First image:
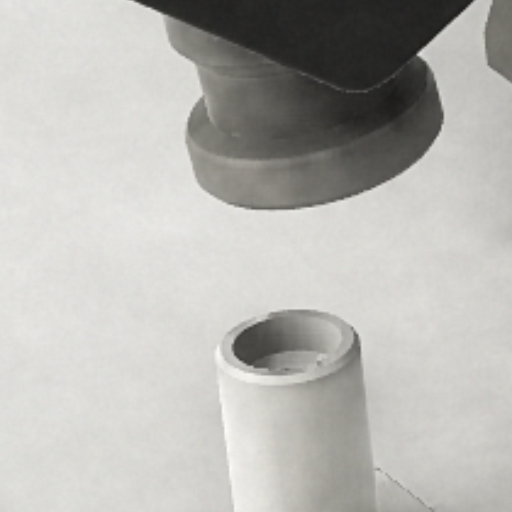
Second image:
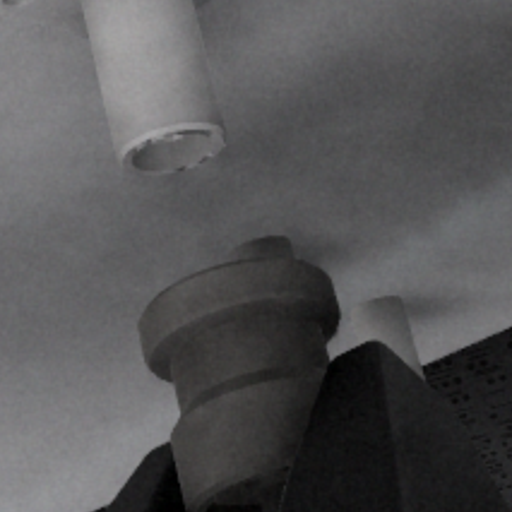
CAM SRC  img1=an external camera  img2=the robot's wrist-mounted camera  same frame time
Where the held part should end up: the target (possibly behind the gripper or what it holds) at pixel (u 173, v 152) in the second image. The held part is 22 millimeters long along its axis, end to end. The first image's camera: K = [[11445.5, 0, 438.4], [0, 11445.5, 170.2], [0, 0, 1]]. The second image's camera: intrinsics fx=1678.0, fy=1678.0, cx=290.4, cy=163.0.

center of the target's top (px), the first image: (286, 342)
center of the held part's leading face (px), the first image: (320, 150)
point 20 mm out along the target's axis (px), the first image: (249, 32)
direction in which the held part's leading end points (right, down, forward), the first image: [0.23, 0.87, 0.44]
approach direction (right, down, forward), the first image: [0.10, 0.88, 0.47]
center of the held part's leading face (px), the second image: (234, 303)
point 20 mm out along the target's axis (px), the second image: (235, 412)
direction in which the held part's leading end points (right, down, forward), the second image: [-0.24, -0.84, 0.48]
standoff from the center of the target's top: 11.4 mm
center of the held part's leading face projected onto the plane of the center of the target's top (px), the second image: (199, 161)
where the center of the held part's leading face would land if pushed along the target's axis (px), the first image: (341, 326)

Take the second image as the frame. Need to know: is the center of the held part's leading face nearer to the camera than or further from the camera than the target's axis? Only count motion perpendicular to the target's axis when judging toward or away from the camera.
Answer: further

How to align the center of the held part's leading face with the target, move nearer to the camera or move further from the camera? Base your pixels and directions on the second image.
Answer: nearer

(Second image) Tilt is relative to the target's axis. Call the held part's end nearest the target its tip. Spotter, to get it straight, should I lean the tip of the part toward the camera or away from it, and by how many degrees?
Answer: Toward the camera, 8°

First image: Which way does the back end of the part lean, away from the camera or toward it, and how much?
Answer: Away from the camera, 2 degrees.

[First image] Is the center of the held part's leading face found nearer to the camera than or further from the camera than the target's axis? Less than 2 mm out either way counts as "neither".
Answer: neither

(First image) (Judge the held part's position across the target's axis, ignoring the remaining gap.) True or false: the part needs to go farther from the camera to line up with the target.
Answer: False
